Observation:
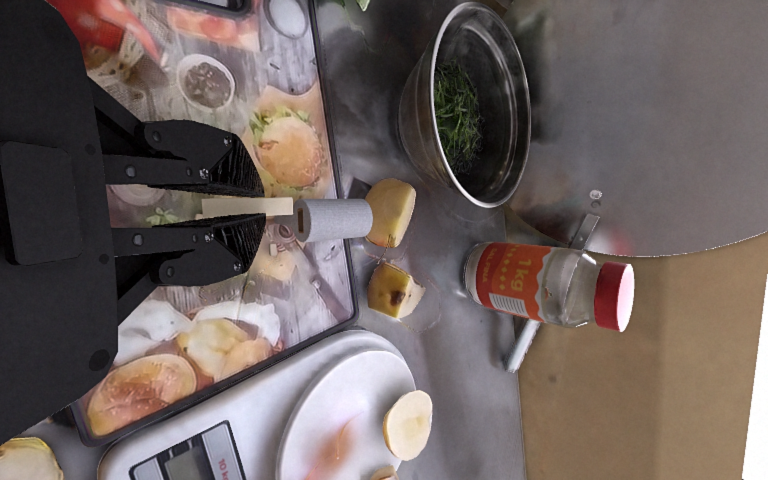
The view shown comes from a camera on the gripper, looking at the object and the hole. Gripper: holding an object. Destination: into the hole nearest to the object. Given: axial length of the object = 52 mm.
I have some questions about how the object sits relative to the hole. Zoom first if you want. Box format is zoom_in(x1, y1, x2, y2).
zoom_in(210, 130, 330, 250)
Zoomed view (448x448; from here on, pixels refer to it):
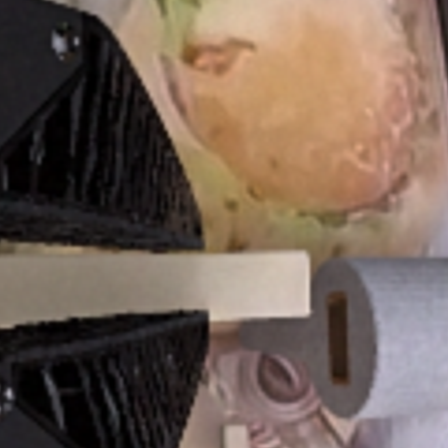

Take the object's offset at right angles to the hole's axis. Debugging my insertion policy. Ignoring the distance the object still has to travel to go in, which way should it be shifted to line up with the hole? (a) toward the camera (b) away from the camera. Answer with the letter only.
b

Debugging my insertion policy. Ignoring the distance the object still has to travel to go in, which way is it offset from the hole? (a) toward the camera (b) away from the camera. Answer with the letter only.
a

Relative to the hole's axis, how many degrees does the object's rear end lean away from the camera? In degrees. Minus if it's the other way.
17

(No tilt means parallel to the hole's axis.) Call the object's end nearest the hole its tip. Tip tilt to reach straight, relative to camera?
17° away from the camera.
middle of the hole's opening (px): (338, 338)
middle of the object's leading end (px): (309, 283)
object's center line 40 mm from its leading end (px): (55, 288)
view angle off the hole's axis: 64°
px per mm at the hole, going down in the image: 5.5
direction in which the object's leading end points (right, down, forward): [0.91, -0.07, 0.40]
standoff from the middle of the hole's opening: 6.1 mm
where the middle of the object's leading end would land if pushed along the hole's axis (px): (342, 282)
